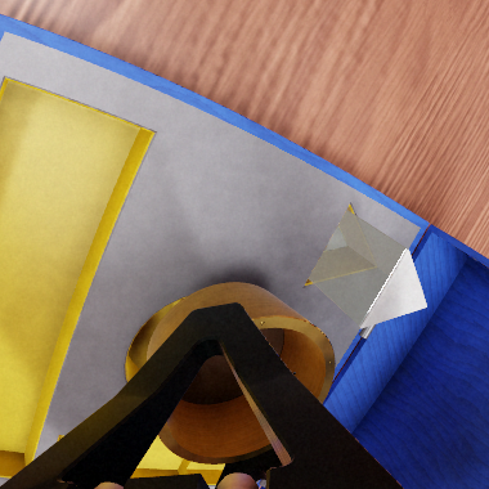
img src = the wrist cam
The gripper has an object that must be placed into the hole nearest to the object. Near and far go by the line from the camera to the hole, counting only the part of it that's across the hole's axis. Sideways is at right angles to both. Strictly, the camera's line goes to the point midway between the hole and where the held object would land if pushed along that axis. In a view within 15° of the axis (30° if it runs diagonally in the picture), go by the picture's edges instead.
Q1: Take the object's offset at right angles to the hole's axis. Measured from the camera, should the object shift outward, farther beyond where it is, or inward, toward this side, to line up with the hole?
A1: Outward

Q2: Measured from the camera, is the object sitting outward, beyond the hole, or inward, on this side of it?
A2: Inward

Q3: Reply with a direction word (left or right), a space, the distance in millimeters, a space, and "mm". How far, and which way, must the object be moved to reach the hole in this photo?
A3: left 8 mm
